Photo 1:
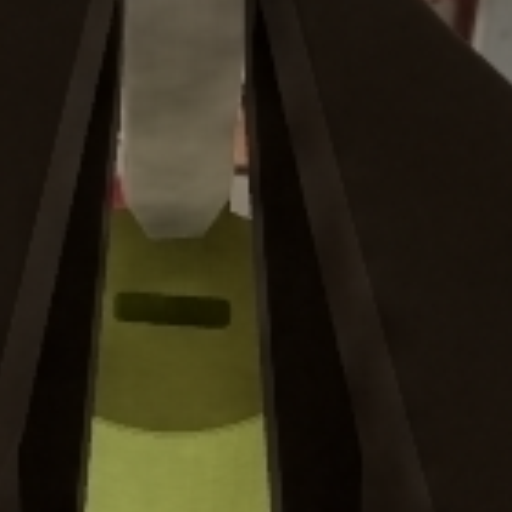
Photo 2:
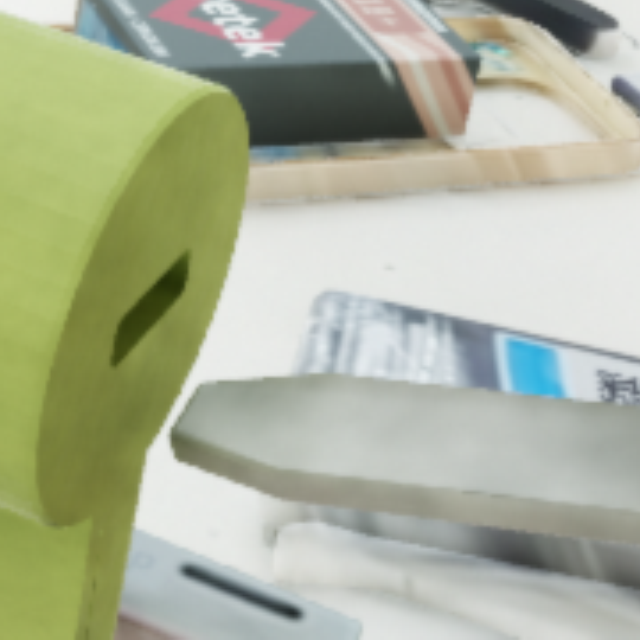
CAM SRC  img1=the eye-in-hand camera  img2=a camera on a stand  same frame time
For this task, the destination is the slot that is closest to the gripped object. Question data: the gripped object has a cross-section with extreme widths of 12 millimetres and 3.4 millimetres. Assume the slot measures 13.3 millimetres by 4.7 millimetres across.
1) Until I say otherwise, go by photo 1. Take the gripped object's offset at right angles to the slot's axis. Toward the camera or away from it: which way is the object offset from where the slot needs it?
Away
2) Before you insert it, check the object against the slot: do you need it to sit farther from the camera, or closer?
Closer
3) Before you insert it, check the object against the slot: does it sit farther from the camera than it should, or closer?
Farther
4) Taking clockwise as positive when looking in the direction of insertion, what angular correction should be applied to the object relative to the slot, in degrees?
11°
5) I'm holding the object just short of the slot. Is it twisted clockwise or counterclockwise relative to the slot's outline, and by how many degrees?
Counterclockwise, 11 degrees.
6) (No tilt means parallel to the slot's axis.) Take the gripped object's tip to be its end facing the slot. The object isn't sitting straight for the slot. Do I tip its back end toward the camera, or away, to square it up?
Away
